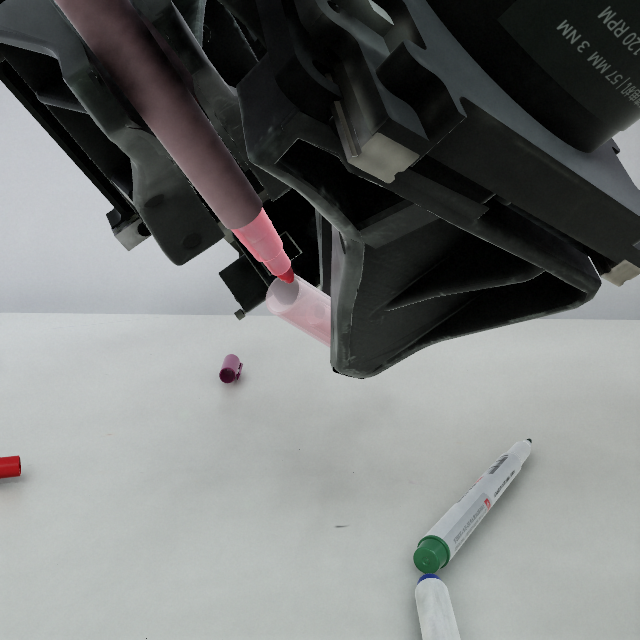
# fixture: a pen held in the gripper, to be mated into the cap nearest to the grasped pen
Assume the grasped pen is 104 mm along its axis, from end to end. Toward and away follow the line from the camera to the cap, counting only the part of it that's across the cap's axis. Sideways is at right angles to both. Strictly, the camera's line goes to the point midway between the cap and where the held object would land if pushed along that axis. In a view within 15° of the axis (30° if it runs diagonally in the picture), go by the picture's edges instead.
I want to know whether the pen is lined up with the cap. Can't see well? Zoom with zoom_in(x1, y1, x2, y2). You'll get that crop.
zoom_in(190, 180, 330, 320)
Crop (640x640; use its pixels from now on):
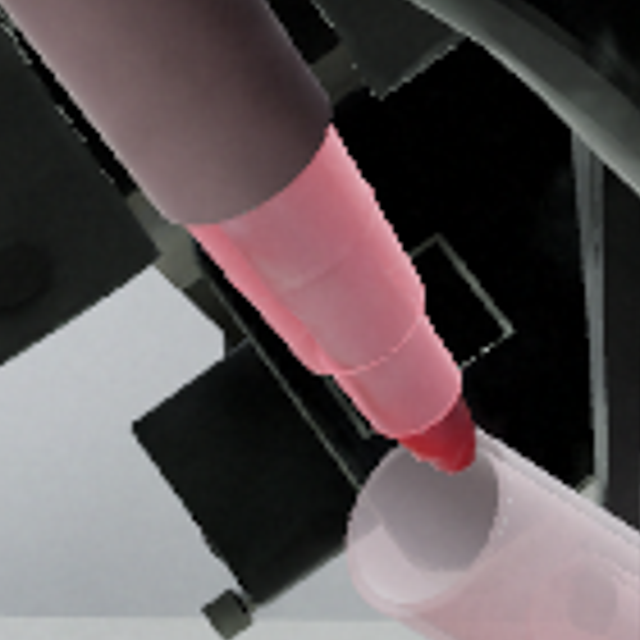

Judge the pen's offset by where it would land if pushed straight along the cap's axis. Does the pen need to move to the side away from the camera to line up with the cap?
Yes

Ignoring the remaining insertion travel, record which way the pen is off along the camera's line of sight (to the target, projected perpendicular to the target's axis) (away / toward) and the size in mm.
Toward, 1.1 mm

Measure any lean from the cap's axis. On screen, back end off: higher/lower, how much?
Higher, 17°

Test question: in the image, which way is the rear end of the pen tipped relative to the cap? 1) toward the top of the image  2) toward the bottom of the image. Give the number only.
1

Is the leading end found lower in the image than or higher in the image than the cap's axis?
Higher

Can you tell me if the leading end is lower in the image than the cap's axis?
No

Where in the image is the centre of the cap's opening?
[426, 518]

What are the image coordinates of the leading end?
[465, 463]

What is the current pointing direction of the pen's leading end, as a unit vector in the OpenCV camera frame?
[0.44, 0.62, 0.66]

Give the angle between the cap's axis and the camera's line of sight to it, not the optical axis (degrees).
45°

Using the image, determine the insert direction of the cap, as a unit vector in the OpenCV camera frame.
[0.57, 0.35, 0.75]

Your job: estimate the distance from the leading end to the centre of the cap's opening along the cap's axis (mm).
0.8 mm

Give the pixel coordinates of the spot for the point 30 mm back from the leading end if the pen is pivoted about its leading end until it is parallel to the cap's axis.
[130, 245]

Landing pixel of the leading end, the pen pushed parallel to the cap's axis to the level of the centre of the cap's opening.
[473, 468]
